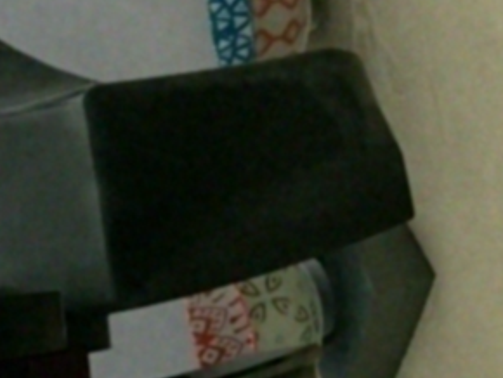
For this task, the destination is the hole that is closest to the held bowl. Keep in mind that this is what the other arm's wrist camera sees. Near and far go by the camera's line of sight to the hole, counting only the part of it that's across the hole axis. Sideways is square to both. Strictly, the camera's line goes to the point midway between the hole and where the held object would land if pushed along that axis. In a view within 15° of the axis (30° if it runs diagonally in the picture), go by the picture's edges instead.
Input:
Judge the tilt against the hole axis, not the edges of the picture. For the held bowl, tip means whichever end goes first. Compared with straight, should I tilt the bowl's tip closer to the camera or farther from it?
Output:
Closer to the camera.

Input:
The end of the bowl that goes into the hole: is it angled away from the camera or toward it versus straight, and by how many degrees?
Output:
Away from the camera, 5°

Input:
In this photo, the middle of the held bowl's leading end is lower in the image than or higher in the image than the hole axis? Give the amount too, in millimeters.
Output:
0.9 mm higher

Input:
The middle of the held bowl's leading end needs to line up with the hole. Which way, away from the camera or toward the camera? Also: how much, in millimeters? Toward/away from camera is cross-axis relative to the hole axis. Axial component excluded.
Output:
Can't tell exactly from this view: probably between 3.0 mm toward and 10.0 mm away. I'd look again from closer, or from another side.

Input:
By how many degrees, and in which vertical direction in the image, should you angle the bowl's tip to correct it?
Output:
10° down

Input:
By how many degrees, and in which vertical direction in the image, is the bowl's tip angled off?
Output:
10° up
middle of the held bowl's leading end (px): (316, 294)
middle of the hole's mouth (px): (321, 294)
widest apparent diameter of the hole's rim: 104 px
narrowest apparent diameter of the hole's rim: 33 px
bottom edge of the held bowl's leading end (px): (326, 334)
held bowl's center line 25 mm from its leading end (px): (275, 312)
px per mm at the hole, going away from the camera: 0.6
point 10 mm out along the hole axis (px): (304, 299)
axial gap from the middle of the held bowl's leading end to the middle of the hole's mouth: 4.7 mm
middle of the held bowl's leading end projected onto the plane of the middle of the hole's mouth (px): (324, 292)
